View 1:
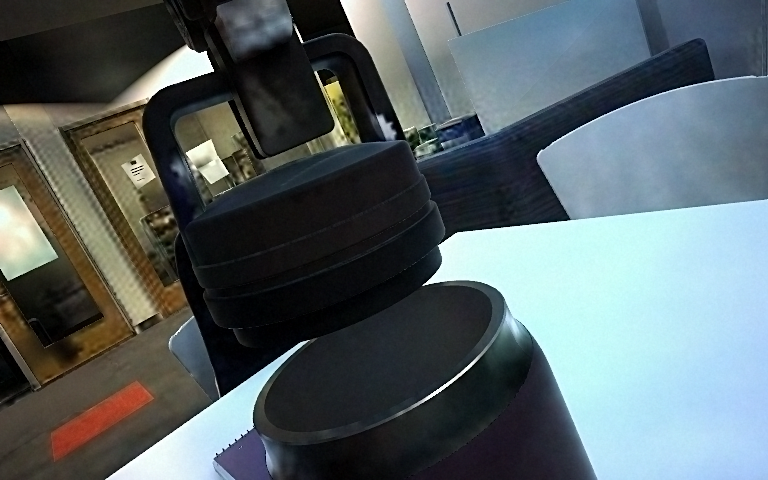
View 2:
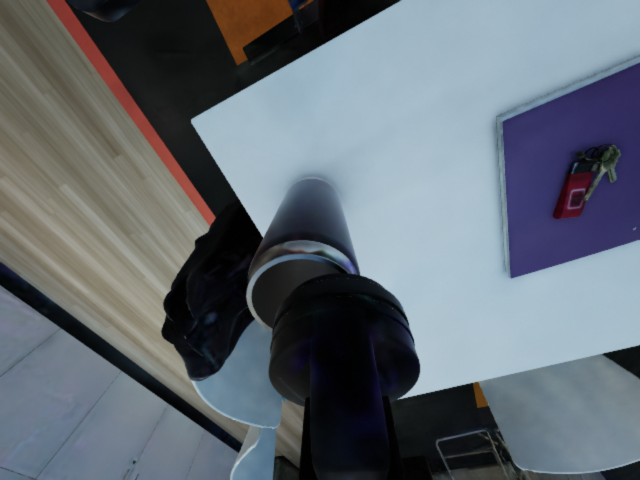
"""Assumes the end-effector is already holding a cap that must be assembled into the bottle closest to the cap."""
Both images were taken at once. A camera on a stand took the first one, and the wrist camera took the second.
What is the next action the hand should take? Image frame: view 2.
Swing the cap's back end 4° toward the viewer, pivoting on its leading end. Move the cap 23 mm to the left and 2 mm away from the viewer. Then slide it straight in.
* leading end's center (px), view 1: (339, 291)
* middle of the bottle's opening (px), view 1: (376, 347)
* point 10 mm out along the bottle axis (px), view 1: (361, 317)
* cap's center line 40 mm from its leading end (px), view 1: (292, 174)
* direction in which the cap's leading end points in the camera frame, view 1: [0.34, 0.92, 0.21]
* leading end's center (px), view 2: (338, 315)
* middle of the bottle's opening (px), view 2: (302, 302)
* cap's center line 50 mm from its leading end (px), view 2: (346, 409)
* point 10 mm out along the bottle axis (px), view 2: (301, 313)
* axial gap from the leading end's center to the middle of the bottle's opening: 13 mm
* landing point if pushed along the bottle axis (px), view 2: (337, 300)
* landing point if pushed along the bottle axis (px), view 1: (357, 326)
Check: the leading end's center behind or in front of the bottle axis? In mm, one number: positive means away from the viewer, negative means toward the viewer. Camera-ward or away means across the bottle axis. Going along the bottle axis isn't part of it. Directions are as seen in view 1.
23
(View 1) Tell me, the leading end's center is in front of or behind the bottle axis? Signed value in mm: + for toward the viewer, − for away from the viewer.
-23
